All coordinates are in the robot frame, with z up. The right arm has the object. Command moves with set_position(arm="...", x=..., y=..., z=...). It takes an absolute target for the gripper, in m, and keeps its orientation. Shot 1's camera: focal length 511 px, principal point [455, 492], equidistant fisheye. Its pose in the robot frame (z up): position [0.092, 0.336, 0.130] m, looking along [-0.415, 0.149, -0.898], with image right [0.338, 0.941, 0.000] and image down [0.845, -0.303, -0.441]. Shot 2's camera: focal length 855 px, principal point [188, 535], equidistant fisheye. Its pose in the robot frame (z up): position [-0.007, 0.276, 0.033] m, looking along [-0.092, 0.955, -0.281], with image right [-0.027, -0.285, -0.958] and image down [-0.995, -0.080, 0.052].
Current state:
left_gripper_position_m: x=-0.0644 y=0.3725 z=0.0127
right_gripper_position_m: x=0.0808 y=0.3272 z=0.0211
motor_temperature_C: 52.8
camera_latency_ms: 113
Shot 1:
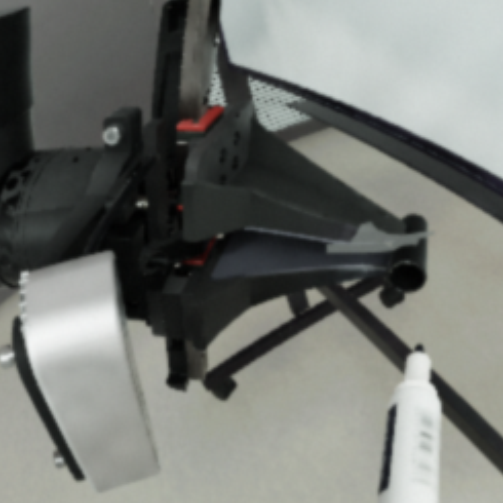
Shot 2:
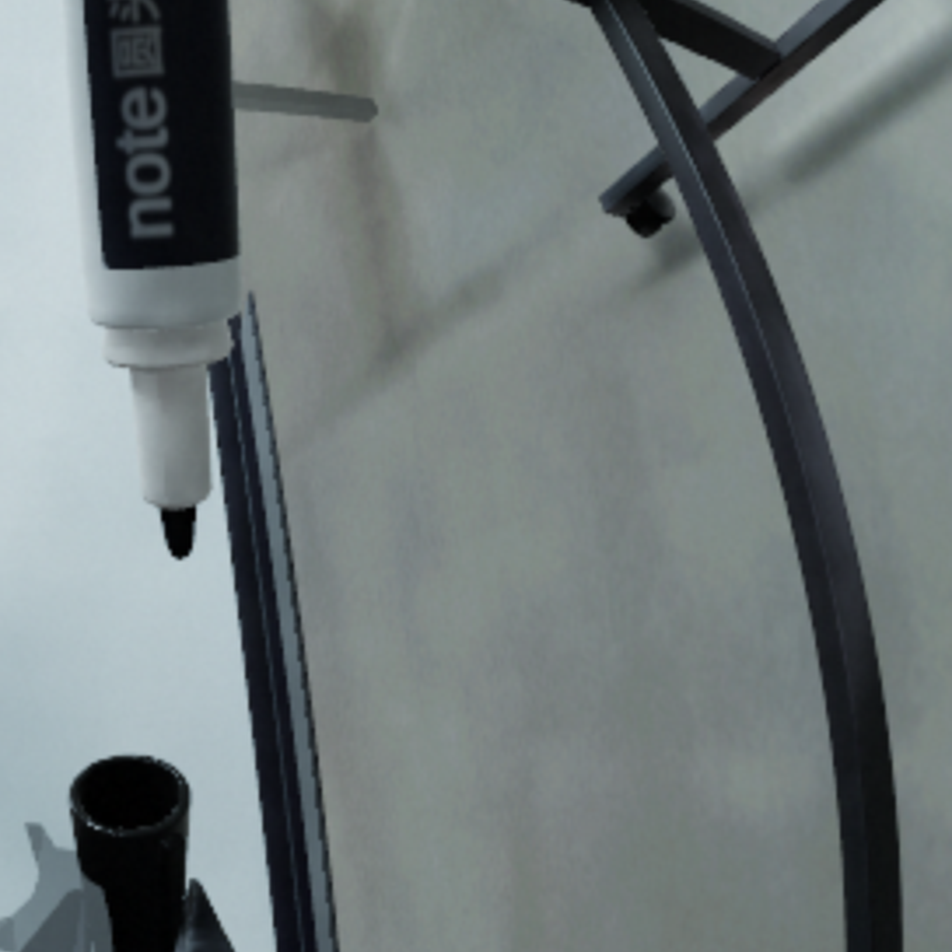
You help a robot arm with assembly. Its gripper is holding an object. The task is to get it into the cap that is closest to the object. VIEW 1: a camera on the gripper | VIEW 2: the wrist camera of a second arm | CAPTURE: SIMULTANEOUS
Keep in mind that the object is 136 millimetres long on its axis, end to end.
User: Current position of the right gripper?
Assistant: x=0.0808 y=0.3272 z=0.0211
